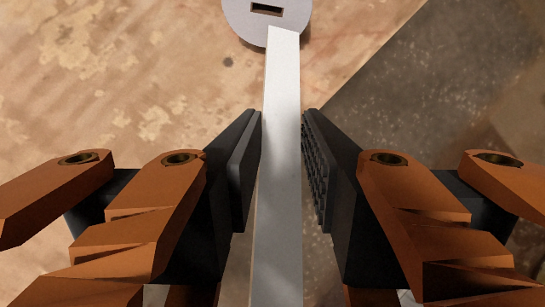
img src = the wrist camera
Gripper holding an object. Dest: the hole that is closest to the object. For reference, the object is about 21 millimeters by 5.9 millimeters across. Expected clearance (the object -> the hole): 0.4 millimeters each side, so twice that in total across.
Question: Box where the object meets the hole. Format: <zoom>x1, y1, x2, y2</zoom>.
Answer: <zoom>200, 0, 380, 180</zoom>
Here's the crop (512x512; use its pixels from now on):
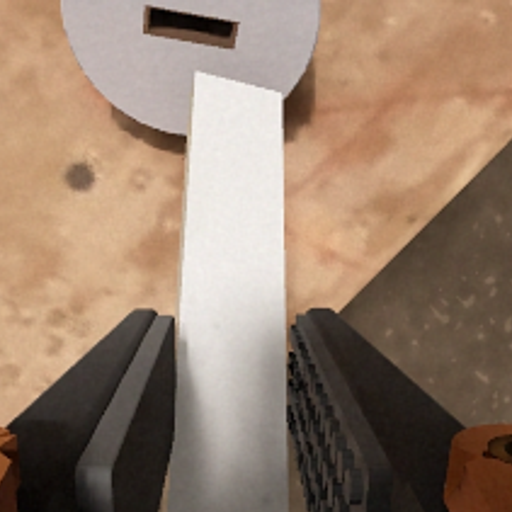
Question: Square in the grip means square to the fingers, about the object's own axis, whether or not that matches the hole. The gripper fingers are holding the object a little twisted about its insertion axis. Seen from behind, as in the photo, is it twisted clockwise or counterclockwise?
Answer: Clockwise
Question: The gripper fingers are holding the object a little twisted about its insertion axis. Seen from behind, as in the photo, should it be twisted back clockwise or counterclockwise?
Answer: Counterclockwise
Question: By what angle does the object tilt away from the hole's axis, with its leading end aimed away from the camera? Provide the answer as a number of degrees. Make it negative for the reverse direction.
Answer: -1
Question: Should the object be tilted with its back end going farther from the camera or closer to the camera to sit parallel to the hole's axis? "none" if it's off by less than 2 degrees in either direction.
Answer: none
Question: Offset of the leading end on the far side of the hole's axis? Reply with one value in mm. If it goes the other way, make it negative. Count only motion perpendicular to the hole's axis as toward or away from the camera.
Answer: -3
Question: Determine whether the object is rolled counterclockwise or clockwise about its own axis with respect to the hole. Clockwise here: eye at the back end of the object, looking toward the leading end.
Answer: clockwise
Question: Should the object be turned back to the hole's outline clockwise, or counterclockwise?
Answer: counterclockwise
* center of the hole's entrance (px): x=190, y=28
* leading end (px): x=235, y=93
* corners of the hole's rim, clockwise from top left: x=149, y=7, x=234, y=22, x=229, y=47, x=147, y=33
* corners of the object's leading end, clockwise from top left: x=195, y=71, x=281, y=93, x=273, y=113, x=189, y=93
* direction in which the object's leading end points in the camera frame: [0.04, -0.92, 0.40]
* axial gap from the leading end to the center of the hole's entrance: 27 mm
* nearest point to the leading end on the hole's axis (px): x=184, y=99
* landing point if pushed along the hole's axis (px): x=238, y=21
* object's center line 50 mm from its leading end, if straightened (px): x=229, y=259
